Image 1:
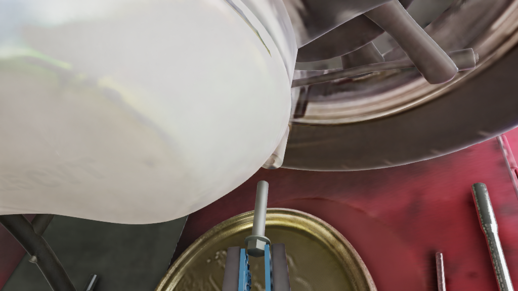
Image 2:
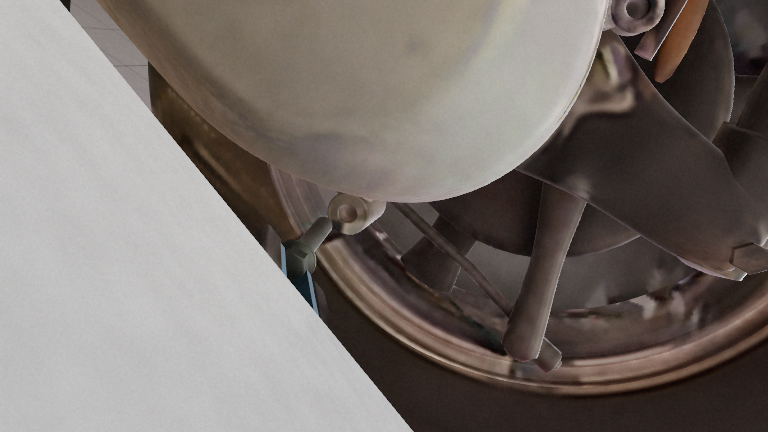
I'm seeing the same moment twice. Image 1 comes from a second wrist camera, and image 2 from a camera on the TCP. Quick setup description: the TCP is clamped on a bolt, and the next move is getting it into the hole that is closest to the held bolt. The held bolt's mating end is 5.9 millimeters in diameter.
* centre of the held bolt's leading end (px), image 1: x=263, y=183
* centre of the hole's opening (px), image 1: x=268, y=161
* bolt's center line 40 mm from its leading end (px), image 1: x=256, y=253
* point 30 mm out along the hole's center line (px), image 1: x=258, y=208
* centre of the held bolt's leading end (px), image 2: x=324, y=224
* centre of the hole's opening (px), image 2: x=347, y=214
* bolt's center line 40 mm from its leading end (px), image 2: x=289, y=266
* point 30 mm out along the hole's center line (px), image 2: x=317, y=234
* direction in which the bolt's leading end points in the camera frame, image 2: [0.15, -0.28, 0.95]
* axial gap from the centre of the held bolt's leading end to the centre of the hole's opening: 11.8 mm
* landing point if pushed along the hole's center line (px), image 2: x=335, y=217
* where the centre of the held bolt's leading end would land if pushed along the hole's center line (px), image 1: x=266, y=166
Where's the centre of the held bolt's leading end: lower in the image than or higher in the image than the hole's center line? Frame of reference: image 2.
lower
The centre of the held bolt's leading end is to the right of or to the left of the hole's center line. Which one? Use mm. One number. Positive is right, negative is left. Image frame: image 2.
-4.4
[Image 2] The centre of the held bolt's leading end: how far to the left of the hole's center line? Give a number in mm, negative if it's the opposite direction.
4.4
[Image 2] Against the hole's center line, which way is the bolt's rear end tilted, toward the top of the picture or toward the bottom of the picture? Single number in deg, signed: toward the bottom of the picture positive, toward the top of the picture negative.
4
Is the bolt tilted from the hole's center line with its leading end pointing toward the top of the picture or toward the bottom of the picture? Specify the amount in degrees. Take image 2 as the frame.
up, 4°
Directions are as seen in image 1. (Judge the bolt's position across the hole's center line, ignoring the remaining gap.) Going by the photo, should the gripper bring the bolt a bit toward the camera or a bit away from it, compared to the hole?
A bit toward the camera, 4.6 mm.
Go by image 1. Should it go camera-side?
Yes.
